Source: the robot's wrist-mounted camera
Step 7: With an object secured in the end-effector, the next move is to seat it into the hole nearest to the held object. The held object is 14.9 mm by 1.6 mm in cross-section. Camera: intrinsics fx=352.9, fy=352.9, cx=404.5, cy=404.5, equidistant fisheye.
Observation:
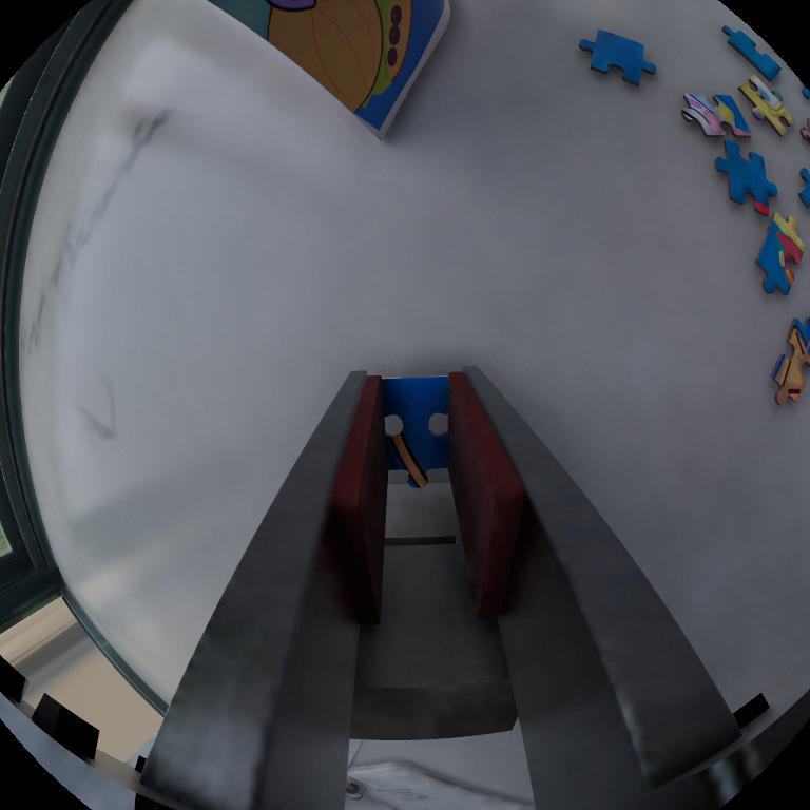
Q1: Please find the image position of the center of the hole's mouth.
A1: (417, 541)

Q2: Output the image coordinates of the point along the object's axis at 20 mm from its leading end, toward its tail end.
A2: (414, 399)

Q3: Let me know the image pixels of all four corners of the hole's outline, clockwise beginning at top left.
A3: (378, 538), (456, 535), (457, 543), (378, 546)

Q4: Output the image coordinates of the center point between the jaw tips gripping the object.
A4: (416, 424)

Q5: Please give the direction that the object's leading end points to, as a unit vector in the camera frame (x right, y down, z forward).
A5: [0.05, 0.97, 0.22]

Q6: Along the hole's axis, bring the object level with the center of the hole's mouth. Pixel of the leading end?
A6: (418, 515)

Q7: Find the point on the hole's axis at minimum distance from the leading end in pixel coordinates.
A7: (417, 510)

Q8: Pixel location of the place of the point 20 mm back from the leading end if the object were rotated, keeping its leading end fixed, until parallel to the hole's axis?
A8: (417, 399)

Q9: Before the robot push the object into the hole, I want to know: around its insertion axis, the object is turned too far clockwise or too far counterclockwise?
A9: Too far clockwise

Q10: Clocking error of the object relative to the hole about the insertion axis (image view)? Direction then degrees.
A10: CW 3 deg

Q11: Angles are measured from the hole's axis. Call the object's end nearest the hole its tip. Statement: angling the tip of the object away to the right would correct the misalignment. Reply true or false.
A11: false

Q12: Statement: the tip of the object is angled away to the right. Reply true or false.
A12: true

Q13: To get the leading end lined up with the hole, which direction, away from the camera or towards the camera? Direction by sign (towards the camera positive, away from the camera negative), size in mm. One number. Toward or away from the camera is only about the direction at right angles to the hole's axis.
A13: 10.7

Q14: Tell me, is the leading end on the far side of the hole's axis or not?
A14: Yes

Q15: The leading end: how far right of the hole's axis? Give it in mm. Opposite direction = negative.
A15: 0.2
